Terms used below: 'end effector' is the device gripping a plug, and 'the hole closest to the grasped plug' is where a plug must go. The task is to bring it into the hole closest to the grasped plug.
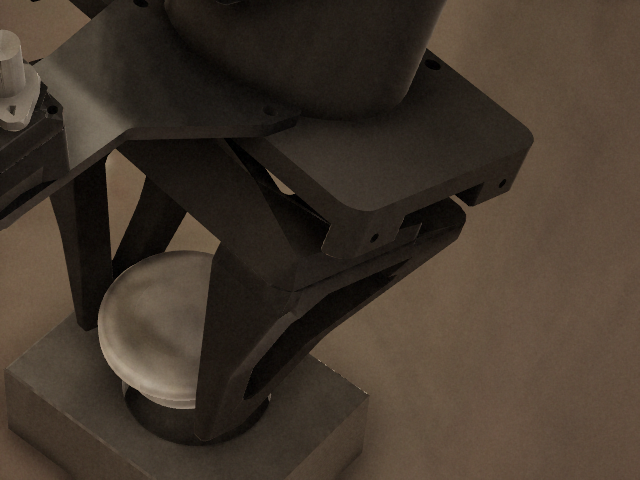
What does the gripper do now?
Tilt the plug's back end 2 degrees right and 3 degrees away from the camera, pivoting on its leading end. Shift the plug 3.0 mm right. Then push it straight in.
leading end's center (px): [186, 357]
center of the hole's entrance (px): [197, 384]
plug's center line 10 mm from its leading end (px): [184, 334]
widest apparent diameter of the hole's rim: 150 px
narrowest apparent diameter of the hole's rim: 121 px
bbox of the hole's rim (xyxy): [122, 324, 272, 446]
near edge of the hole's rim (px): [195, 446]
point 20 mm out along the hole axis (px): [198, 335]
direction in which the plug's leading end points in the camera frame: [-0.02, 0.59, 0.81]
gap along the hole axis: 9.7 mm
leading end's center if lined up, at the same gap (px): [198, 361]
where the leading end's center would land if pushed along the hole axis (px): [185, 380]
